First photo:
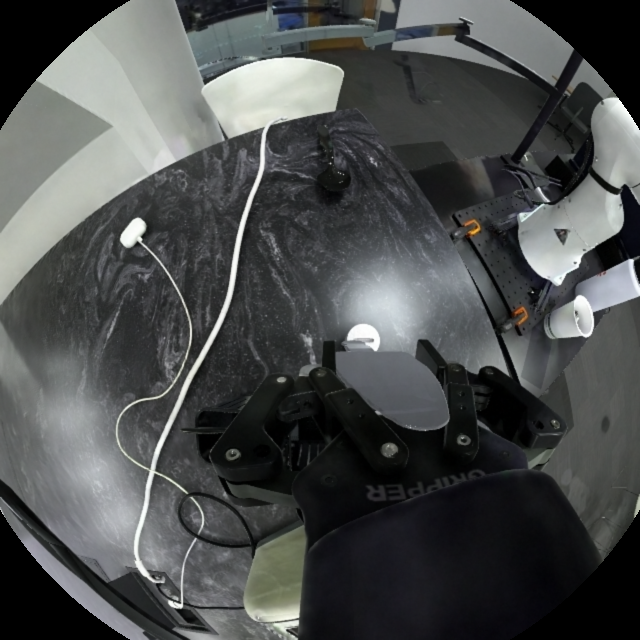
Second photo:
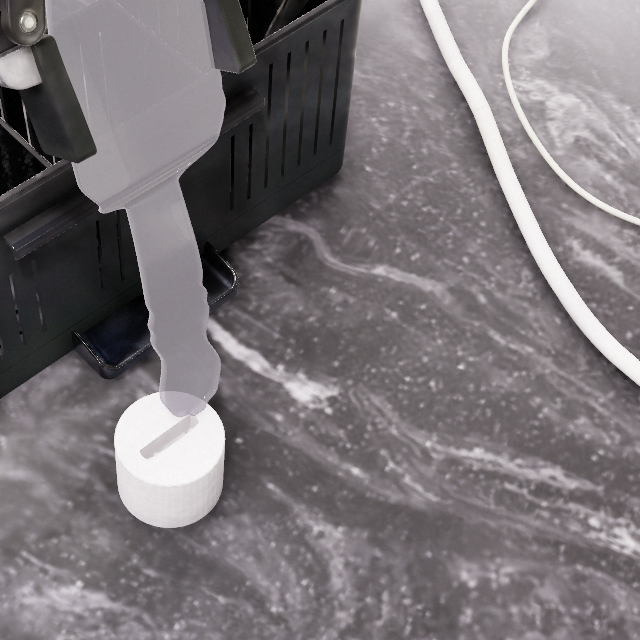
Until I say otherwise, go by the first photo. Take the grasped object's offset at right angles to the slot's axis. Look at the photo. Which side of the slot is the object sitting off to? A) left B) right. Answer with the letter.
A
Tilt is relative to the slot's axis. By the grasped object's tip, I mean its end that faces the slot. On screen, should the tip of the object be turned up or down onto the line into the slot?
down
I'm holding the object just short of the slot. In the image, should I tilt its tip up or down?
Down
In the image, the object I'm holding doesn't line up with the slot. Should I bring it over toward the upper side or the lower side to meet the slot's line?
upper
